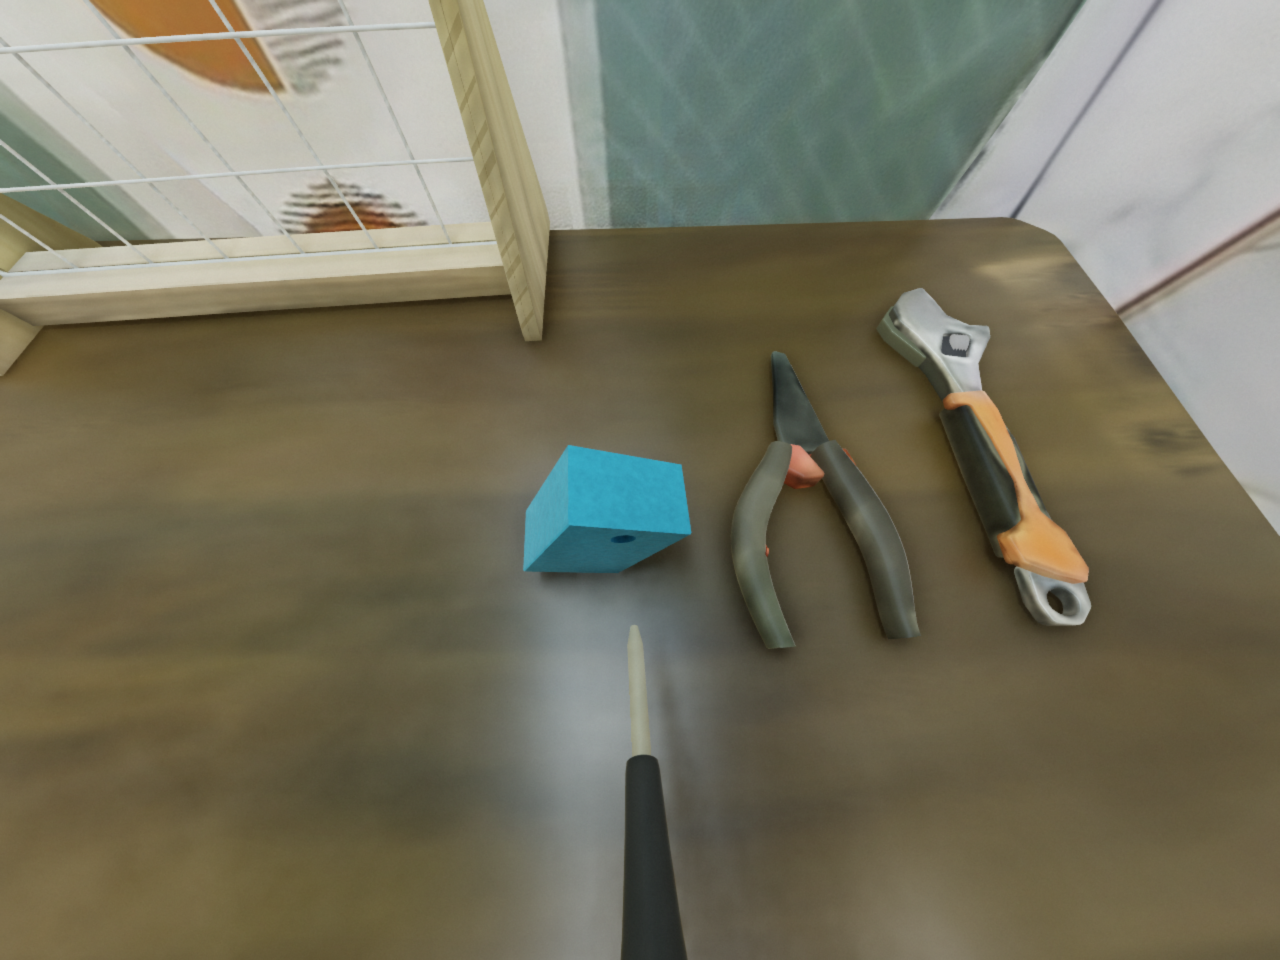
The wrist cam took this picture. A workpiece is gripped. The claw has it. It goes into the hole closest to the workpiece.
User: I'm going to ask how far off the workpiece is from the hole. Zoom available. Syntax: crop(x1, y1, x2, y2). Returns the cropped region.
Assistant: crop(480, 490, 780, 790)
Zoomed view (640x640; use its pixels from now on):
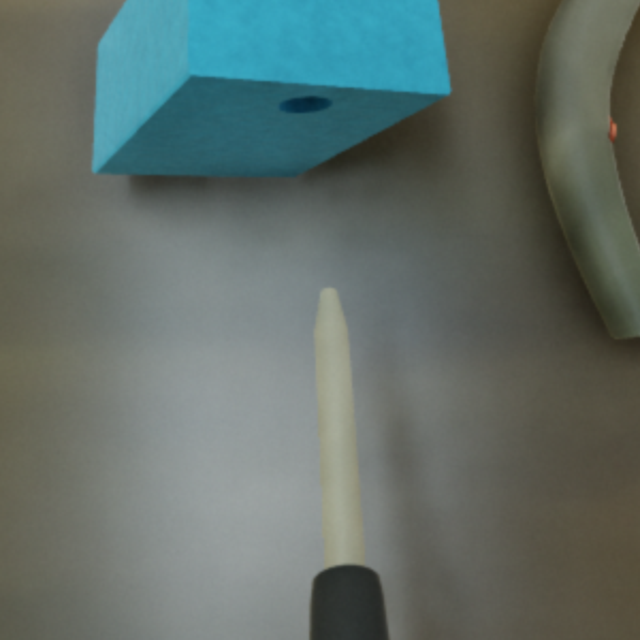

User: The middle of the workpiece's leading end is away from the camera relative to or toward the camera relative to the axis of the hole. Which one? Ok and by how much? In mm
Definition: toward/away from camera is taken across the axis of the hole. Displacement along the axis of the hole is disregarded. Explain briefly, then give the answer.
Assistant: Leading end at (328, 291), hole at (305, 105)
Gap along the axis ≈ 29.4 mm
Pushed straight in, it lands at (314, 97)
Its miss has a component of 6.8 px toward the camera
Scale that way ≈ 1.78 px/mm
Offset = 6.8 / 1.78 = 3.8 mm
=> toward, 3.8 mm

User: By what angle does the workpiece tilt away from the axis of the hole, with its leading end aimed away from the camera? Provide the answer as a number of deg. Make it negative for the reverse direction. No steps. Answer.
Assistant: 26
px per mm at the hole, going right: 6.1
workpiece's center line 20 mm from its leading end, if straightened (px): (340, 449)
